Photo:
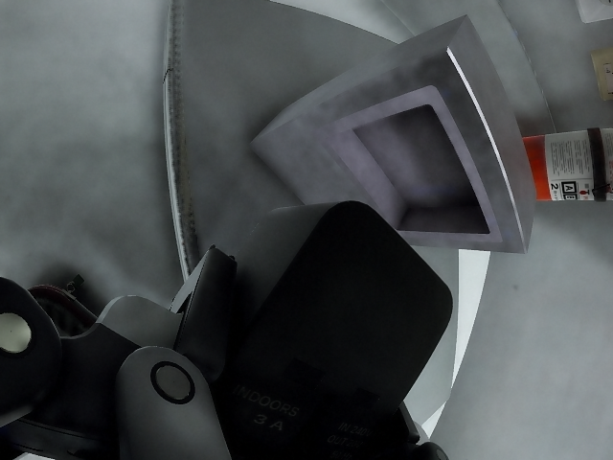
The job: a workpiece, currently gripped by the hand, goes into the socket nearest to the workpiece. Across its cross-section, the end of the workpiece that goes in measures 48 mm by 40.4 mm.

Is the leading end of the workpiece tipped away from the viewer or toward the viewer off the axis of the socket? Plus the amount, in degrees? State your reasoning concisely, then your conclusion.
Leading end at [367, 245]
50 mm back along its center line: [267, 396]
If it were straight, that would be at [266, 403]
The difference has a component of 4.7 px away from the viewer
At about 0.83 px/mm, that's 4.7 / 0.83 = 5.7 mm
Its rear end leans asin(5.7 / 50) = 7° that way, so its leading end points toward the viewer
So: toward, 7 degrees
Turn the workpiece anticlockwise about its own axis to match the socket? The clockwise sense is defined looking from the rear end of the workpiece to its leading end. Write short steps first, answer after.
Across its leading end, its midline runs from [317, 200] to [406, 281]
Matched to the socket, that would run from [321, 200] to [401, 280]
So it's rolled about 7° anticlockwise
So: no
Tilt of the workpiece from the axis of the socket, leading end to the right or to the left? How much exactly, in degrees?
right, 1 degree
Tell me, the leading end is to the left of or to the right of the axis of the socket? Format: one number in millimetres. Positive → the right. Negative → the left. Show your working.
Leading end at [367, 245], socket at [410, 183]
Gap along the axis ≈ 26.6 mm
Pushed straight in, it lands at [404, 179]
Its miss has a component of 7.3 px to the left
Scale that way ≈ 3.09 px/mm
Offset = 7.3 / 3.09 = 2.4 mm
So: -2.4
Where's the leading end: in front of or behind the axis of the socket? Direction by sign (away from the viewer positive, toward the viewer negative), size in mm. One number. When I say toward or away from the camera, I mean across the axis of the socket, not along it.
-0.4
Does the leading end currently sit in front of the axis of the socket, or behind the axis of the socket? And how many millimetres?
in front, 0.4 mm
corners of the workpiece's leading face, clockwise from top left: [288, 204], [365, 194], [457, 294], [368, 271]
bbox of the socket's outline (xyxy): [324, 103, 491, 234]
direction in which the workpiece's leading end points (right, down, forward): [0.55, -0.80, 0.22]
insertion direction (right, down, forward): [0.54, -0.77, 0.33]
